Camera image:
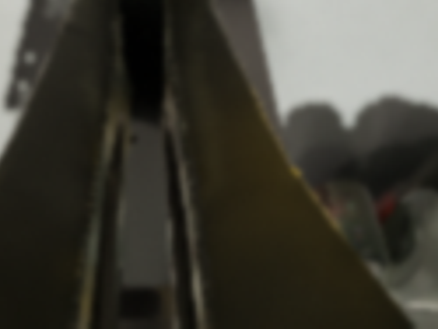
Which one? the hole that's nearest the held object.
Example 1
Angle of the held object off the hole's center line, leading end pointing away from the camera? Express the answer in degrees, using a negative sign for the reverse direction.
-1
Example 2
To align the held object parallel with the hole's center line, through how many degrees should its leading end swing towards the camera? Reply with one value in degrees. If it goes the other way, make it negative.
-1
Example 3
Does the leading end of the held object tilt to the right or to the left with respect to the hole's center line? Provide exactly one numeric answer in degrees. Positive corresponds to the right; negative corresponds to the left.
1
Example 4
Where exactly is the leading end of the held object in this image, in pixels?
(147, 281)
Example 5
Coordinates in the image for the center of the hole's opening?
(119, 304)
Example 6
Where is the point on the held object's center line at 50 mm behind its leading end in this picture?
(140, 18)
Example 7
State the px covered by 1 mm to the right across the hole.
6.6
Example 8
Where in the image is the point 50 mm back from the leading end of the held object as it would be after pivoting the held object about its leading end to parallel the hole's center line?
(148, 20)
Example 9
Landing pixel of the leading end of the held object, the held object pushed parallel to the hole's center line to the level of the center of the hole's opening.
(147, 305)
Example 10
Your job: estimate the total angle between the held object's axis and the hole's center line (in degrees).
1 deg
